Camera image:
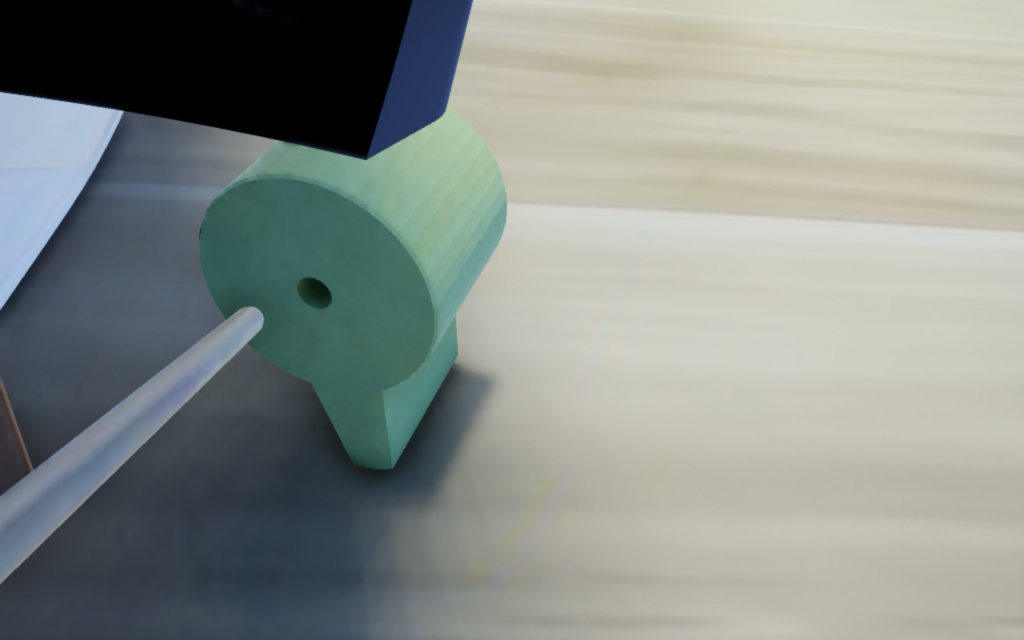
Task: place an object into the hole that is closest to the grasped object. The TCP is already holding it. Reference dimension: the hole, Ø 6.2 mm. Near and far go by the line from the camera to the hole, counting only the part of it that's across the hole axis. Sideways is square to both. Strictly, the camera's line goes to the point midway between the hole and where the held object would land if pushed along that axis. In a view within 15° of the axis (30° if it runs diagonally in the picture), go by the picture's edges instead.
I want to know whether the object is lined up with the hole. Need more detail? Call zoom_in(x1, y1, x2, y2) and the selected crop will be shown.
zoom_in(110, 80, 440, 410)
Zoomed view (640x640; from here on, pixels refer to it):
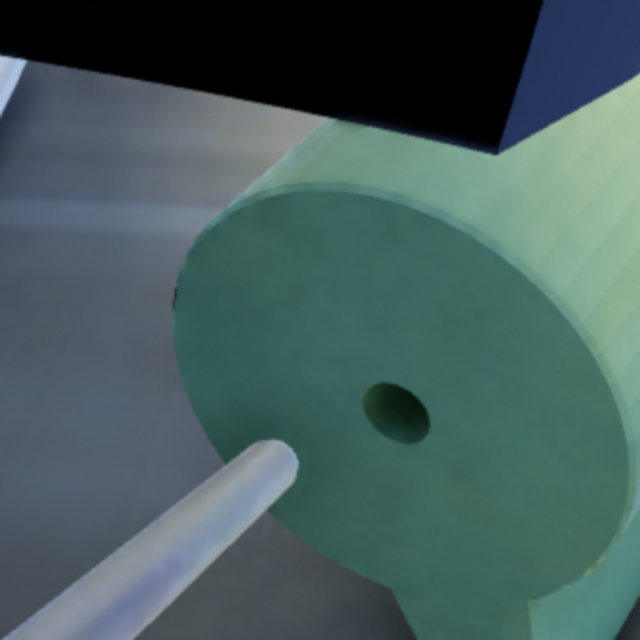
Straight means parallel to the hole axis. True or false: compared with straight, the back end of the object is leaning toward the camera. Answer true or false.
true
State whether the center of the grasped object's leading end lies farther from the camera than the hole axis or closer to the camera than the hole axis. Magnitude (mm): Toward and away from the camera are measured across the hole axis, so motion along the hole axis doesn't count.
closer, 8.0 mm
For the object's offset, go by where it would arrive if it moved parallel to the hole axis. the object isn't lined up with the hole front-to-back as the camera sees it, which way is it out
forward, toward the camera
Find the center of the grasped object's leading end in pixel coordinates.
[282, 455]
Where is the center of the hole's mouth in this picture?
[396, 413]
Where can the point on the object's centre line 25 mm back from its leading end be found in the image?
[77, 635]
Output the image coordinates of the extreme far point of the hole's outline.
[379, 432]
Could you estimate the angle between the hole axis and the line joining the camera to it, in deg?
46.9°
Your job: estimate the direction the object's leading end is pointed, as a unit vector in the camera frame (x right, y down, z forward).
[0.27, -0.45, 0.85]
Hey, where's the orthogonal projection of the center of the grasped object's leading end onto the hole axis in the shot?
[286, 546]
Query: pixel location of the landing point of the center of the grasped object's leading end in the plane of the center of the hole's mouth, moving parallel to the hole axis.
[397, 325]
